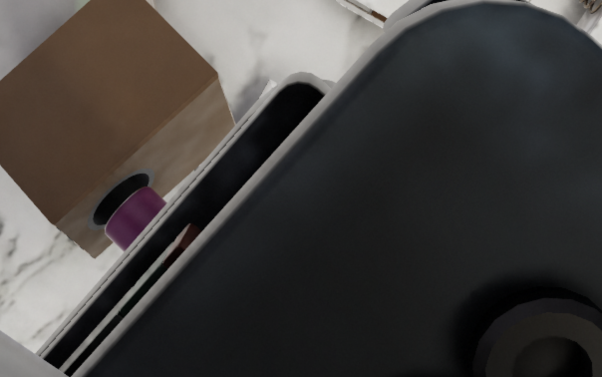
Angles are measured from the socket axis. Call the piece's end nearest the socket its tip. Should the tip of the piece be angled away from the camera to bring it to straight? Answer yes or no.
yes

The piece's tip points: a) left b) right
a

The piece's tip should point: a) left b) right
b

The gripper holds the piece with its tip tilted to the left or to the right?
The tip is tilted to the left.

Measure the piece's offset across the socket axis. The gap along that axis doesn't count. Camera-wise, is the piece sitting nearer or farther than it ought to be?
nearer

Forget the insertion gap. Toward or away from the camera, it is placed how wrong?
Too much toward the camera

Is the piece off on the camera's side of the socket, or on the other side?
the camera's side
